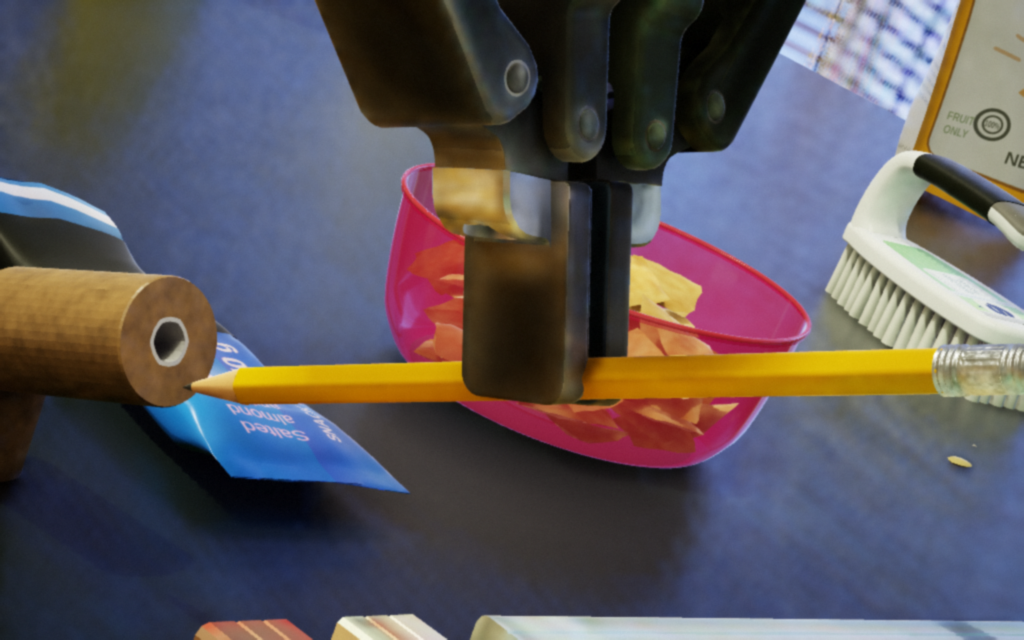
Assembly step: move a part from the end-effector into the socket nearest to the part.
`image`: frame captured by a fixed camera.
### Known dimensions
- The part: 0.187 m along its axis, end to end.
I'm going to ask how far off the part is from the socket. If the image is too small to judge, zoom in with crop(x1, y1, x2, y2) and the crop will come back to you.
crop(20, 270, 280, 530)
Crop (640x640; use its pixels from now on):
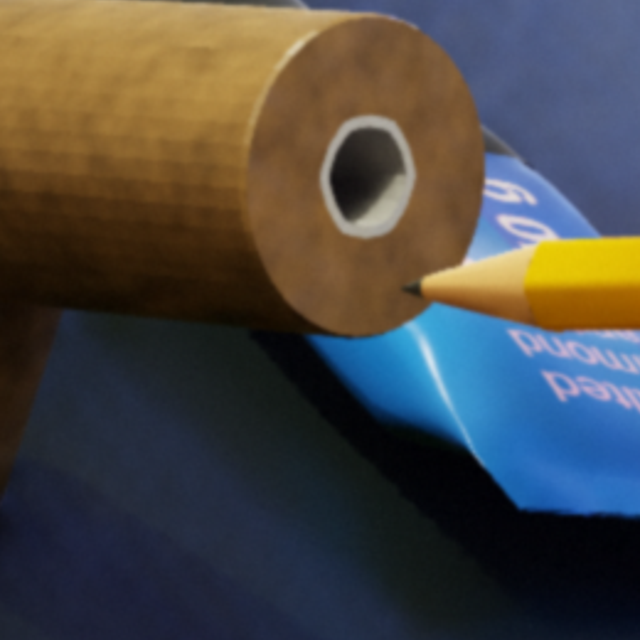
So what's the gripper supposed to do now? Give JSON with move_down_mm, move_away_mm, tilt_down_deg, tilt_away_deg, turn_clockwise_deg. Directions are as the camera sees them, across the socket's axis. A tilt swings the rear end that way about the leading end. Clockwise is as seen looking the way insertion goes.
{"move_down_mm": -8.4, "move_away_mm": 3.5, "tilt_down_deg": 5, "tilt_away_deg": 0, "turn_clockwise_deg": 0}
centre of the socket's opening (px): [368, 176]
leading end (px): [403, 288]
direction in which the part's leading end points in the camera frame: [-0.76, 0.03, 0.64]
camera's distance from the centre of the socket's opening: 52.6 cm
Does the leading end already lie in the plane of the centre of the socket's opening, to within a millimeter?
no
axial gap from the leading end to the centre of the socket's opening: 9 mm
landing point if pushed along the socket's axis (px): [324, 281]
